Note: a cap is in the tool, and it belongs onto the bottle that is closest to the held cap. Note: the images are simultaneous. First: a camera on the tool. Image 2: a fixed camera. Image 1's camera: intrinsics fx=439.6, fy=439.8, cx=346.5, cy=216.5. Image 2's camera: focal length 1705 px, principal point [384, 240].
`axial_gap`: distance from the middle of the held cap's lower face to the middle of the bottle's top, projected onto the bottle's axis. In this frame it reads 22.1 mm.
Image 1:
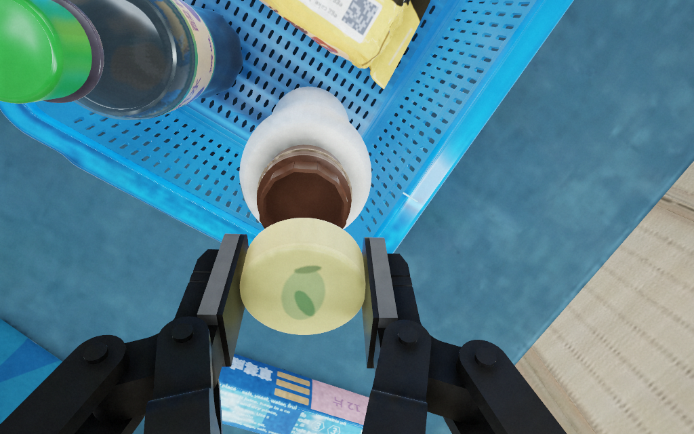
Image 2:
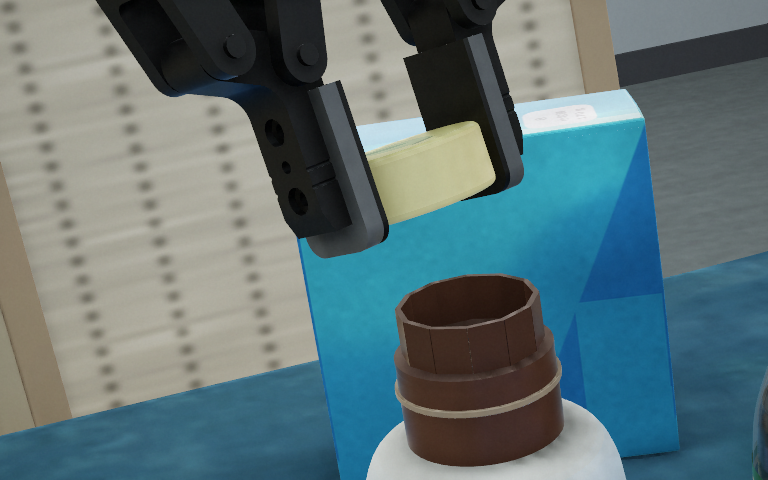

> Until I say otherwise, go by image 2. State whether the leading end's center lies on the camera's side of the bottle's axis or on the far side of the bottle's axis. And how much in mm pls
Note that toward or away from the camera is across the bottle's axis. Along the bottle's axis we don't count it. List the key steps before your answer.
Image 2: leading end at [417, 207], bottle at [466, 300]
Image 1: leading end at [305, 263], bottle at [303, 211]
Let g be the gap along the axis, d the offset away from image 2's camera, and s the offset to the right in image 2
s ≈ -8.3 mm
In image 2 it looks 23.1 mm out along the axis: 0.93 g + 0.37 d = 23.1
In image 1 it looks 2.0 mm across the axis (right is positive): -0.64 d - 0.77 s = 2.0
Solving: g = 22.1 mm, d = 6.9 mm
Final answer: 6.9 mm to the far side

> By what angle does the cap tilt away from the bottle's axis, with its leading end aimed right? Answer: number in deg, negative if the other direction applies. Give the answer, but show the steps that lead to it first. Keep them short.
Leading end at [417, 207]
10 mm back along its center line: [403, 167]
If it were straight, that would be at [410, 167]
The difference has a component of 7.3 px left
At about 4.28 px/mm, that's 7.3 / 4.28 = 1.7 mm
Its back end leans asin(1.7 / 10) = 10° that way, so its leading end points right
Final answer: 10

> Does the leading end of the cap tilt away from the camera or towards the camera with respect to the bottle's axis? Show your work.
Leading end at [417, 207]
10 mm back along its center line: [403, 167]
If it were straight, that would be at [410, 167]
The difference has a component of 2.6 px away from the camera
At about 1.25 px/mm, that's 2.6 / 1.25 = 2.1 mm
Its back end leans asin(2.1 / 10) = 12° that way, so its leading end points towards the camera
Final answer: Towards
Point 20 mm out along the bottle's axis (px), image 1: [301, 231]
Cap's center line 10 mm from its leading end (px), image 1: [303, 283]
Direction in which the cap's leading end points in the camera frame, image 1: [-0.04, -0.58, 0.81]
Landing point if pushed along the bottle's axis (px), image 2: [430, 294]
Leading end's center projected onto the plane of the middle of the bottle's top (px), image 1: [306, 237]
